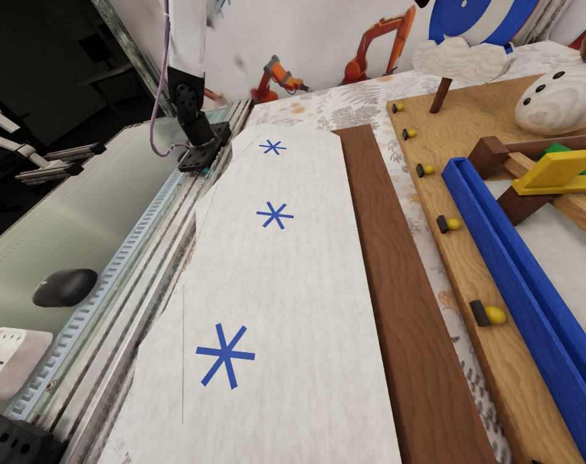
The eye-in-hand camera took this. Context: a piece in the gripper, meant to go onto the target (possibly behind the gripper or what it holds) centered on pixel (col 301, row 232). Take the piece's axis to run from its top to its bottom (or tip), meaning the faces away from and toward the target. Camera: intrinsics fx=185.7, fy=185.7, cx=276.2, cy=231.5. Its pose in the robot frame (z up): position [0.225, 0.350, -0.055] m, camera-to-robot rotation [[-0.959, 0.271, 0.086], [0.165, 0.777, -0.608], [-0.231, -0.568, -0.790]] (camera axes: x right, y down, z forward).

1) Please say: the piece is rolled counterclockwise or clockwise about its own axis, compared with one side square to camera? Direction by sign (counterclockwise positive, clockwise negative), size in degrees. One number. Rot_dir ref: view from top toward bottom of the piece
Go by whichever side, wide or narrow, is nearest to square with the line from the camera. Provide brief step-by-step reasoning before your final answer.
Across its bottom, its midline runs from x=197, y=209 to x=354, y=228
Square to the camera, that would run from x=197, y=210 to x=353, y=227
So it's rolled about 1° clockwise
Answer: -1
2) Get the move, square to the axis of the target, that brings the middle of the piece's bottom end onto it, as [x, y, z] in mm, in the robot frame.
[-17.4, 3.8, 0.0]
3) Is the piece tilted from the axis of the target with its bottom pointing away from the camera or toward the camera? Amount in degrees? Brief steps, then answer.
Bottom at x=275, y=218
10 mm back along its center line: x=276, y=210
If it were straight, that would be at x=272, y=210
The difference has a component of 0.7 px toward the camera
At about 0.93 px/mm, that's 0.7 / 0.93 = 0.8 mm
Its top leans asin(0.8 / 10) = 5° that way, so its bottom points away from the camera
Answer: Away, 5 degrees
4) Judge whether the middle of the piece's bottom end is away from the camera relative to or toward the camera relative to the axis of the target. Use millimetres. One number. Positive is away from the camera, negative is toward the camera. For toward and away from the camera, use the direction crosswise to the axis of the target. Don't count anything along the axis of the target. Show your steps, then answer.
Bottom at x=275, y=218, target at x=301, y=232
Gap along the axis ≈ 22.7 mm
Pushed straight on, it lands at x=281, y=234
Its miss has a component of 3.7 px away from the camera
Scale that way ≈ 0.89 px/mm
Offset = 3.7 / 0.89 = 4.2 mm
Answer: 4.2
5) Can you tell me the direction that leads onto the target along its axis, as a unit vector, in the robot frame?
[0.00, 0.00, -1.00]
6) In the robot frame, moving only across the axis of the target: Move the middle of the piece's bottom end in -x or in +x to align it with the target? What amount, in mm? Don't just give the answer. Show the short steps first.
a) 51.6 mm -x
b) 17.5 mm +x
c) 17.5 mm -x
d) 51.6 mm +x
Move right ≈ 17.4 mm, along [-1.00, -0.02, 0.00]
Move away from the camera ≈ -4.2 mm, along [0.02, -1.00, 0.00]
x: 17.4 × -1.0 + -4.2 × 0.02 = -17.5 mm
Answer: c
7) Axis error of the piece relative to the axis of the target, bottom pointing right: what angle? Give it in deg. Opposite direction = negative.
-17
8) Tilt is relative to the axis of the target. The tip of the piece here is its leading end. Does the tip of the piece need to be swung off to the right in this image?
Yes.
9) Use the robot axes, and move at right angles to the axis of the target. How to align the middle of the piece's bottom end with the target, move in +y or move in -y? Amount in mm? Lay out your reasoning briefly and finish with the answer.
Move right ≈ 17.4 mm, along [-1.00, -0.02, 0.00]
Move away from the camera ≈ -4.2 mm, along [0.02, -1.00, 0.00]
y: 17.4 × -0.02 + -4.2 × -1.0 = 3.9 mm
Answer: +y, 3.9 mm
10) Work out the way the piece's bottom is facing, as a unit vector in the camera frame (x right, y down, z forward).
[-0.07, 0.56, 0.82]
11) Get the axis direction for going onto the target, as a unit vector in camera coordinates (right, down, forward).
[0.23, 0.57, 0.79]
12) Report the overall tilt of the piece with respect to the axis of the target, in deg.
17 degrees
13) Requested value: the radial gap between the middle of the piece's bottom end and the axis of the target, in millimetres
17.9 mm
